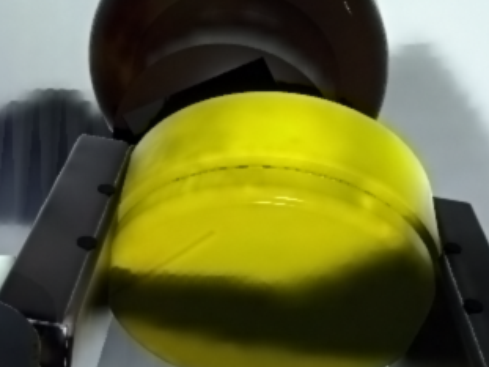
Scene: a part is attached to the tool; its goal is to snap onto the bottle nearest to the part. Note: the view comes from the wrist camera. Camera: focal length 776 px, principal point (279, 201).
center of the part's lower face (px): (276, 212)
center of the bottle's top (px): (226, 151)
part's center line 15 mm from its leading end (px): (266, 309)
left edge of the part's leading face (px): (122, 194)
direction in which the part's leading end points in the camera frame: [0.07, -0.73, 0.68]

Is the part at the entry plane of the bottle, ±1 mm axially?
no
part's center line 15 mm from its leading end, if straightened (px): (272, 287)
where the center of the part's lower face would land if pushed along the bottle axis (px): (278, 171)

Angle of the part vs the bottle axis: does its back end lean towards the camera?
no

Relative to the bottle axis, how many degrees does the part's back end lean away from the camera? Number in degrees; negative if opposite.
14

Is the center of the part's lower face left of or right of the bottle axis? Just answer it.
right

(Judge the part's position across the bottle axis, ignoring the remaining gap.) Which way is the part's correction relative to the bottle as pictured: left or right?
Left

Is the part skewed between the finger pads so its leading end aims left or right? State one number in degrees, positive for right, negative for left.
1

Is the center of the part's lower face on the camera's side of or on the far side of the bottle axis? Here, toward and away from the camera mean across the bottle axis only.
far side

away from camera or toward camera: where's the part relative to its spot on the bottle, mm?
away from camera, 2.4 mm
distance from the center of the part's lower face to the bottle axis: 7.8 mm
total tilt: 14°
